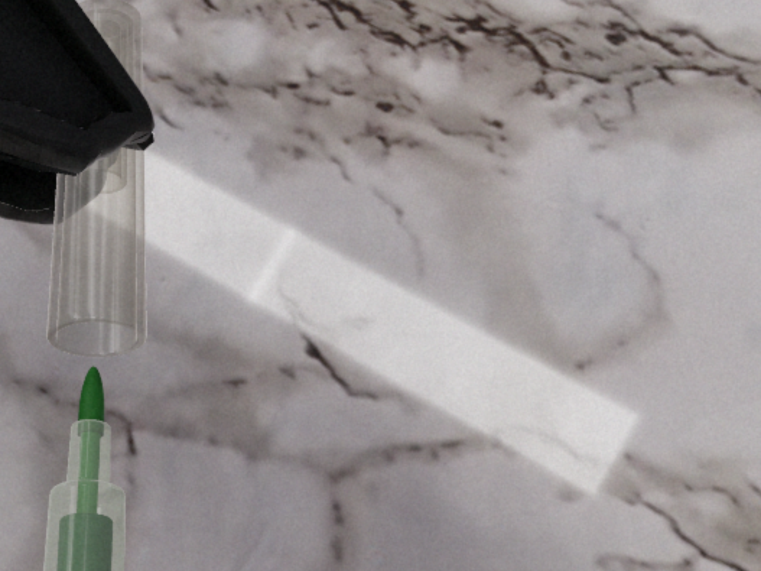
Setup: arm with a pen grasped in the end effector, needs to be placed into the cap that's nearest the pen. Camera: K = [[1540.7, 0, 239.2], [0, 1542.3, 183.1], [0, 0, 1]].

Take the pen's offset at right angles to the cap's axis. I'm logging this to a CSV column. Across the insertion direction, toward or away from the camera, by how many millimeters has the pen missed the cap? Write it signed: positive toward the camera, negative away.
3
